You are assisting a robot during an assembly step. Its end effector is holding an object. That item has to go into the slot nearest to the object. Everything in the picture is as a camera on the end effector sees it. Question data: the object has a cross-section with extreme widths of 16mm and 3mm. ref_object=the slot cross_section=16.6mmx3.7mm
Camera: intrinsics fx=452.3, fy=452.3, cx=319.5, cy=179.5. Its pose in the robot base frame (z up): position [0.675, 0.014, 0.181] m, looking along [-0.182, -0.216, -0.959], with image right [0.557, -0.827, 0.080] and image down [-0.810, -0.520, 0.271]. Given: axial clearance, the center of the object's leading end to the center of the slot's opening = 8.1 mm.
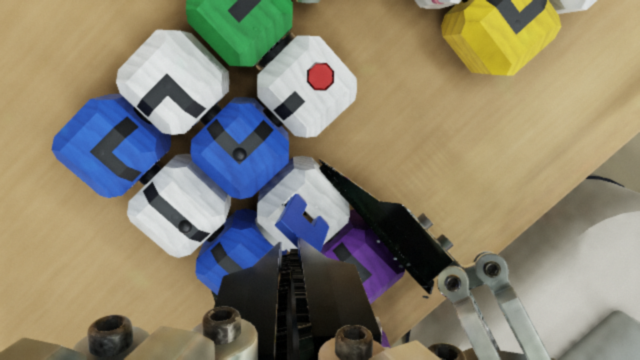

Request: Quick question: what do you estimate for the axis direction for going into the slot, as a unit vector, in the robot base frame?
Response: [0.00, 0.00, -1.00]
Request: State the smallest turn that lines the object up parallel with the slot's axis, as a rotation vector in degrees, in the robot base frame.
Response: [9, 14, 0]
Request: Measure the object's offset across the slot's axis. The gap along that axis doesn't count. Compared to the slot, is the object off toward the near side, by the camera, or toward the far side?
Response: Toward the near side, 5.8 mm.
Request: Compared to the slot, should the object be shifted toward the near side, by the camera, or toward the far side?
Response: Toward the far side, 5.8 mm.
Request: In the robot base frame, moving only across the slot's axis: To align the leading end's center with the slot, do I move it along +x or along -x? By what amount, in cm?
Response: -x, 0.63 cm
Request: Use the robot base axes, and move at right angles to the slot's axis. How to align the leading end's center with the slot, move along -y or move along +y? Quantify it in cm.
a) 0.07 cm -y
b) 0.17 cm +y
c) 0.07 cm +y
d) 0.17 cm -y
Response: d
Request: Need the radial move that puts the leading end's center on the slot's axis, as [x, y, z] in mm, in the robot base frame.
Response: [-6.3, -1.7, 0.0]
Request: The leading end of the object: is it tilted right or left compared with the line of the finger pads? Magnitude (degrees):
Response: right, 15°
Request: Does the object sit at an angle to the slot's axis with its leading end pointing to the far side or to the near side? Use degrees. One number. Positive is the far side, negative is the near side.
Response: -4
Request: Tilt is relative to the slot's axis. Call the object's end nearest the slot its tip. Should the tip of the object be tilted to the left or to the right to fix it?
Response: The tip should be tilted to the left.
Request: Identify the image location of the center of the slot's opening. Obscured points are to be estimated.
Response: (304, 217)
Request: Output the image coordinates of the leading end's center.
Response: (311, 208)
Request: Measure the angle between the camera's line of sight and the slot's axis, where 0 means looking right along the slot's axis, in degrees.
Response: 21°
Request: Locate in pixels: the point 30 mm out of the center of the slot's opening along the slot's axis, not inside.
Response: (309, 253)
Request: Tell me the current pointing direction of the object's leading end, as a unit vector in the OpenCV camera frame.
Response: [0.18, -0.37, 0.91]
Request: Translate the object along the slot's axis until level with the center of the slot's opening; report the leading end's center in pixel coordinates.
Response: (310, 201)
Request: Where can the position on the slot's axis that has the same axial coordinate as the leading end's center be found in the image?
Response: (305, 226)
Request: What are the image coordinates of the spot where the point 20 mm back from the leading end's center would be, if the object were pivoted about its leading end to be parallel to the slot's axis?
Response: (316, 231)
